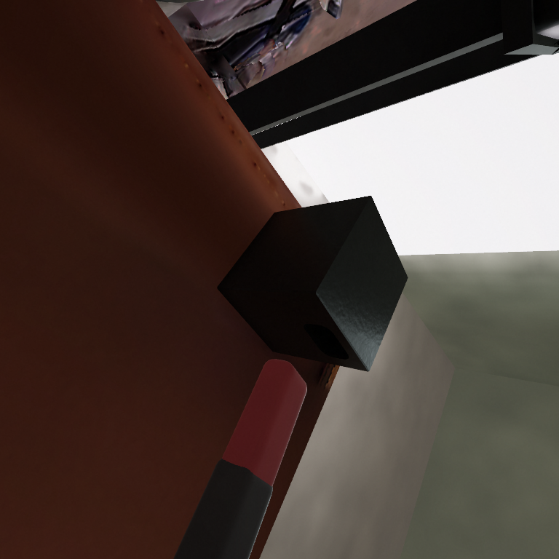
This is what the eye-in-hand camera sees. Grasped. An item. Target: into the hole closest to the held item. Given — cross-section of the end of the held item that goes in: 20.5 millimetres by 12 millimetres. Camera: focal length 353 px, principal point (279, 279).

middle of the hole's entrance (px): (326, 342)
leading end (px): (289, 369)
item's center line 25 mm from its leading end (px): (262, 437)
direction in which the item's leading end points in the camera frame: [0.37, -0.76, 0.53]
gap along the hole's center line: 16 mm
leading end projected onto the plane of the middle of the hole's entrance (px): (309, 333)
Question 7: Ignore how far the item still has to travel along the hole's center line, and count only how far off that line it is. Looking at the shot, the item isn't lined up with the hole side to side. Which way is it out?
Left
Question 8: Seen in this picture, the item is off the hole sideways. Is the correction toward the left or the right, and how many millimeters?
Toward the right, 7 mm
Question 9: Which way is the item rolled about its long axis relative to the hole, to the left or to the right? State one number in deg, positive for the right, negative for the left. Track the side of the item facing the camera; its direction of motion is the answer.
8
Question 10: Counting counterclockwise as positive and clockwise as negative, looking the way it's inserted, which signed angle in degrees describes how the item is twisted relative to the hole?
-8°
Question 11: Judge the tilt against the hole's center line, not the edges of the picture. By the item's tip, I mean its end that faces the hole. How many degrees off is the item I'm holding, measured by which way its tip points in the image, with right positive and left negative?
-7°
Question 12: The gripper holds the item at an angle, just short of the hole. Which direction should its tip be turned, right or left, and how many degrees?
Right, 7 degrees
